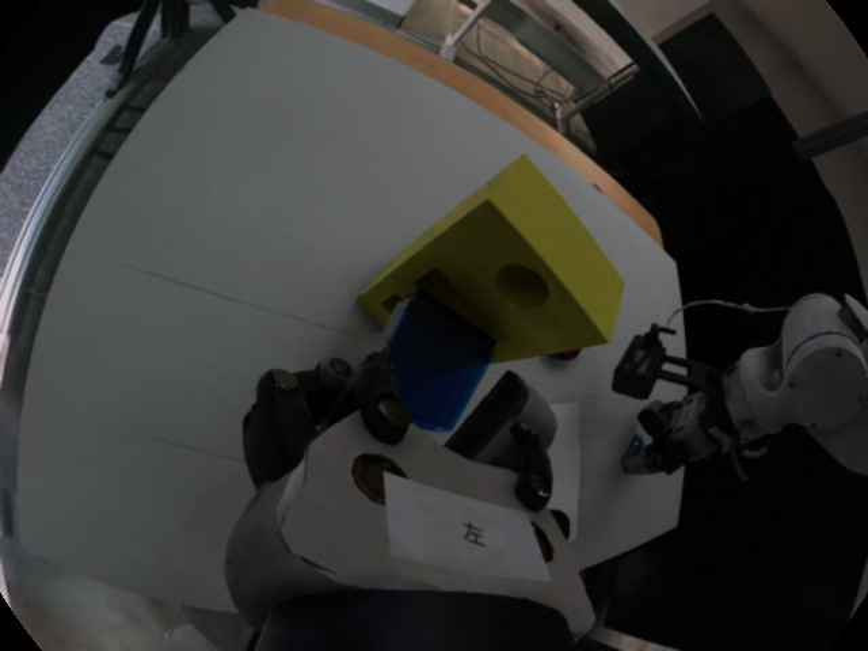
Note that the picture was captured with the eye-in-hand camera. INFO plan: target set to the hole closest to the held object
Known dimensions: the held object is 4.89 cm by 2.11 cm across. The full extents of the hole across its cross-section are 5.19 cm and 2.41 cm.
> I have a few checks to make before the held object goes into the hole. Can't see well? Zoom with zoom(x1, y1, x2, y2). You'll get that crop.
zoom(280, 150, 540, 410)
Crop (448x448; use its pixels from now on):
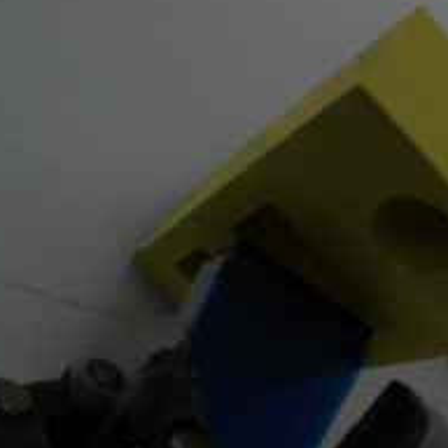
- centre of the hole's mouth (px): [311, 277]
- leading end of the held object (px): [298, 286]
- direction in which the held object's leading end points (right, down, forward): [0.45, -0.85, 0.28]
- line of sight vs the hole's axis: 58 deg
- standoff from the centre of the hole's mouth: 7 mm
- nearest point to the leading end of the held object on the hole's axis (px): [301, 294]
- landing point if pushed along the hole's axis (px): [308, 269]
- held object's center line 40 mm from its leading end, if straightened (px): [223, 401]
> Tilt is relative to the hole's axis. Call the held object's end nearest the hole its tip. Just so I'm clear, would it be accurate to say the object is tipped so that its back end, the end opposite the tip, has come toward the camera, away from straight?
No
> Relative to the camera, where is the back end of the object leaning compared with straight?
Away from the camera
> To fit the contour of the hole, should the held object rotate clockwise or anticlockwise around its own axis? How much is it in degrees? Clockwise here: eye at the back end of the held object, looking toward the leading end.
clockwise, 2 deg
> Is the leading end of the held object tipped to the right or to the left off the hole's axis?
left
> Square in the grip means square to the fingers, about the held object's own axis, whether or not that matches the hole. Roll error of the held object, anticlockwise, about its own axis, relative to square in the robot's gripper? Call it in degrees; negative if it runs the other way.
-8
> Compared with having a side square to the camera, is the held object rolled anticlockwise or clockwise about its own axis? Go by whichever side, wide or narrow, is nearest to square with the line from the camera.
clockwise
